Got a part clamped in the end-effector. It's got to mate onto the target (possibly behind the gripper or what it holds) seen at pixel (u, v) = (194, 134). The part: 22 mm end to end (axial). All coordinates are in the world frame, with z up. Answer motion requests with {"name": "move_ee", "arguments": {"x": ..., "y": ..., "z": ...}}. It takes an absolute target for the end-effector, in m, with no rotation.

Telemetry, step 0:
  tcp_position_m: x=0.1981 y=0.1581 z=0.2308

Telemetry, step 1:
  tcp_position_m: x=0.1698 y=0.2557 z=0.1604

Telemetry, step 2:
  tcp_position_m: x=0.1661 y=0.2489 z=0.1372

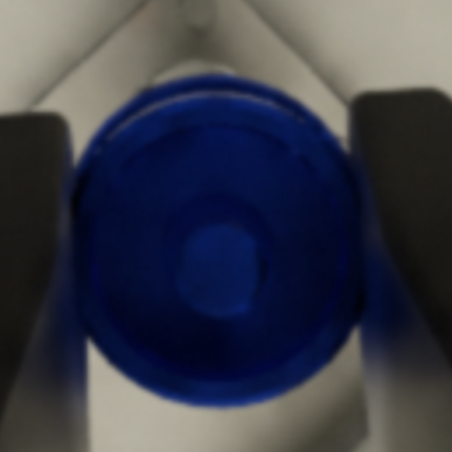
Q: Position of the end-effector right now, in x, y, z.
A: x=0.1661 y=0.2489 z=0.1372
